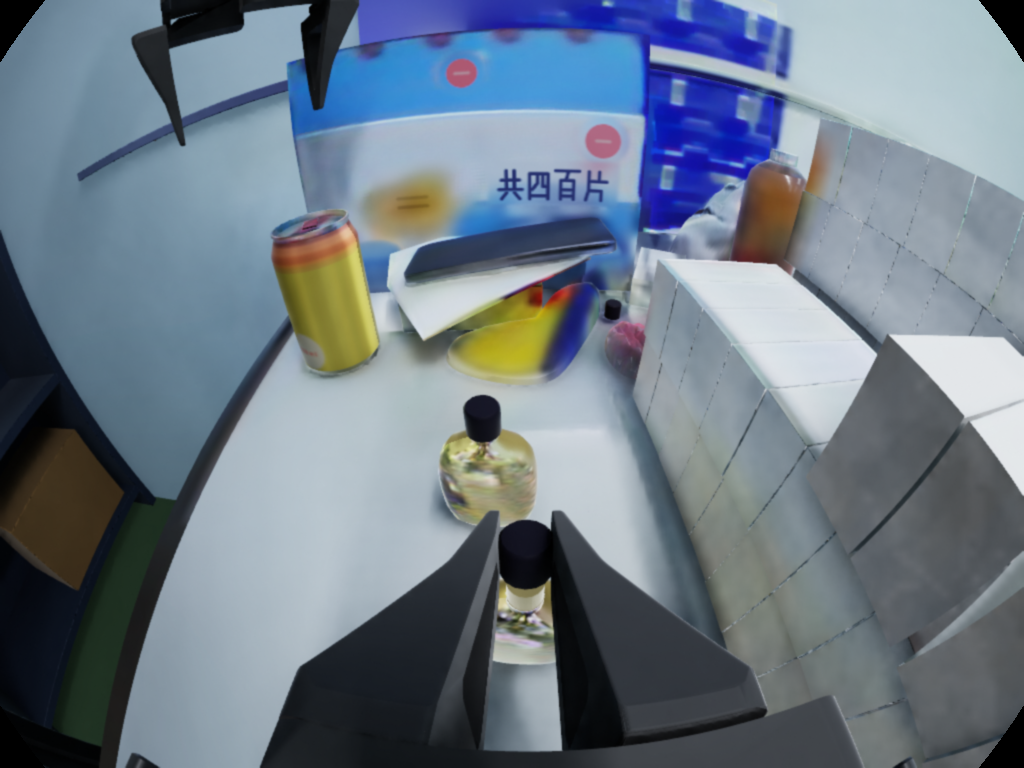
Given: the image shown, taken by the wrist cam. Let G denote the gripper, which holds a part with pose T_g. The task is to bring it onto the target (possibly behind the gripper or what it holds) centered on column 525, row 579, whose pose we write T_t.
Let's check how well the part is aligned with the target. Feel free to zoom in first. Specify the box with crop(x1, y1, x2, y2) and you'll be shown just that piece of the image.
crop(490, 520, 590, 620)
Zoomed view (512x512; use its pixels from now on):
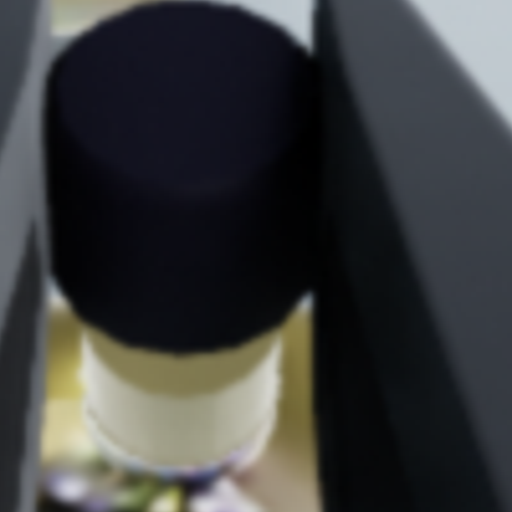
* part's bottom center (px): [183, 252]
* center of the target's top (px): [182, 305]
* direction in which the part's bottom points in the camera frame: [0.01, 0.89, 0.45]
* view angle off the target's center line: 23°
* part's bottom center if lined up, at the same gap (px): [182, 283]
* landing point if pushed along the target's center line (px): [183, 275]
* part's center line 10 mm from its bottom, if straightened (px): [185, 173]

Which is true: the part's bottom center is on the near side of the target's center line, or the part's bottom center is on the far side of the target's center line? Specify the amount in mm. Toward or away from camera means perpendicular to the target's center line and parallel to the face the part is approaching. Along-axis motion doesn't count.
2 mm to the far side

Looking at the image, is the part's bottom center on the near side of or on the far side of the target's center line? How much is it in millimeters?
2 mm to the far side

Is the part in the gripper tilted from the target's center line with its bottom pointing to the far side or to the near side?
near side

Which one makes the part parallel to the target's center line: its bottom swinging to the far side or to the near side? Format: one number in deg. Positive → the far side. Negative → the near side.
13
